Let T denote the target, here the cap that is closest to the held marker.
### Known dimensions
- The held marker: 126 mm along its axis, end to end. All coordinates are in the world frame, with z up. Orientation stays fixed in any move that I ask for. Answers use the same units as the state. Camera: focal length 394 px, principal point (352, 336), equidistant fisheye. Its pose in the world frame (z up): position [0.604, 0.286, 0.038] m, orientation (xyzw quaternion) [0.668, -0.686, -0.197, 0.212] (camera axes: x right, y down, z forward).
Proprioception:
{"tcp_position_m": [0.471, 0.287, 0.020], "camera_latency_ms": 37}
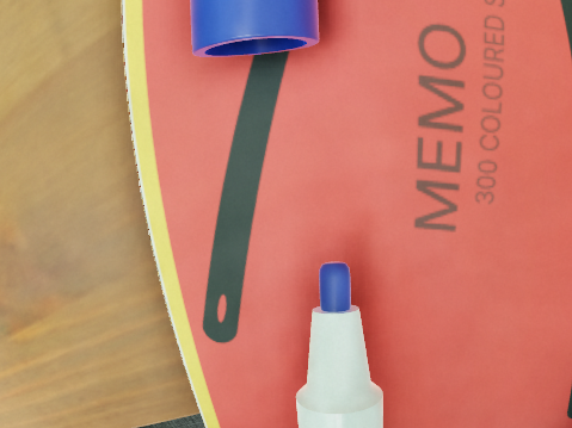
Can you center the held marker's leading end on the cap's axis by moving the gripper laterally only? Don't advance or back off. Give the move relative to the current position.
[0.000, 0.009, -0.004]
